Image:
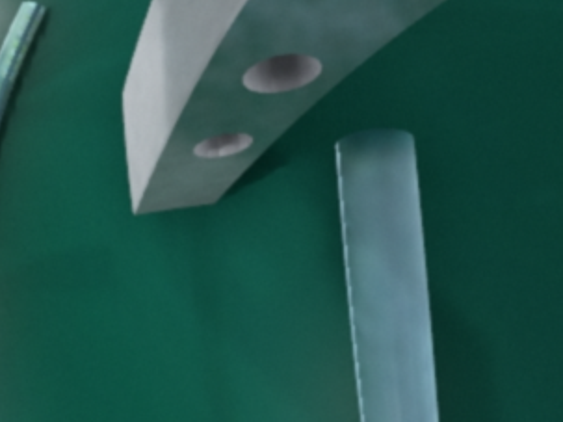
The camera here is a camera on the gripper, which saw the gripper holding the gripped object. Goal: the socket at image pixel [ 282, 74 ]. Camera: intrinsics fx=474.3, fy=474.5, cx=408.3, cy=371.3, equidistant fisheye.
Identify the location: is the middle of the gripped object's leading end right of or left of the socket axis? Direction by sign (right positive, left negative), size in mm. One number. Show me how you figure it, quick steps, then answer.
Leading end at (374, 142), socket at (282, 74)
Gap along the axis ≈ 9.5 mm
Pushed straight in, it lands at (357, 58)
Its miss has a component of 77.0 px right
Scale that way ≈ 10.12 px/mm
Offset = 77.0 / 10.12 = 7.6 mm
Answer: 7.6
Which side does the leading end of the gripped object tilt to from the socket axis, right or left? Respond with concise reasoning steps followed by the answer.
Leading end at (374, 142)
20 mm back along its center line: (393, 349)
If it were straight, that would be at (416, 346)
The difference has a component of 23.3 px left
At about 10.63 px/mm, that's 23.3 / 10.63 = 2.2 mm
Its tail end leans asin(2.2 / 20) = 6° that way, so its leading end points right
Answer: Right
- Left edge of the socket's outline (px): (243, 84)
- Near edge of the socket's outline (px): (275, 56)
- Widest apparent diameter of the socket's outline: 81 px
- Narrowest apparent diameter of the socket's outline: 36 px
